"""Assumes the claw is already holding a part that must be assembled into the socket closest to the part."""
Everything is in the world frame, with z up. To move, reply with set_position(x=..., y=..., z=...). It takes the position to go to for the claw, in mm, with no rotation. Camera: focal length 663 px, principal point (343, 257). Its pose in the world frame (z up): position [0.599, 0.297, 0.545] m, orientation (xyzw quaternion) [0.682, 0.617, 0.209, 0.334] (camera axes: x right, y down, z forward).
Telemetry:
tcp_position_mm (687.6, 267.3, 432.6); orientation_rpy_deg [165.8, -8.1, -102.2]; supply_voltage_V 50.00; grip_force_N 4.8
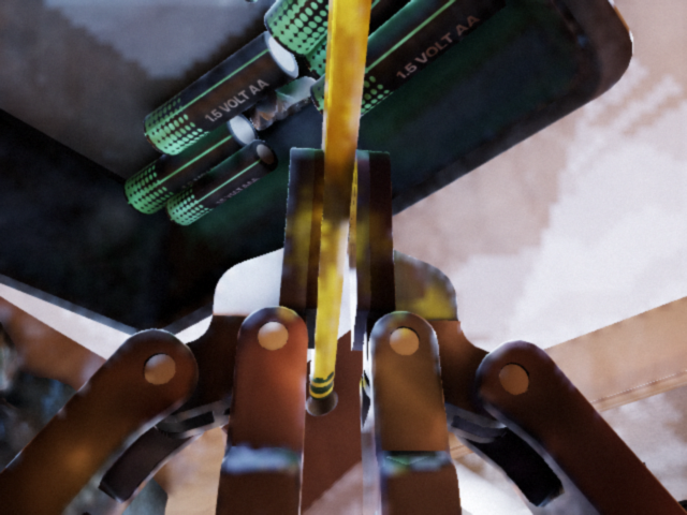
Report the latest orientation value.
[165.8, -8.1, -102.2]

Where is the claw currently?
(687.6, 267.3, 432.6)

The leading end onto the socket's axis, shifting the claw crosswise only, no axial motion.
set_position(x=687.6, y=267.3, z=430.7)
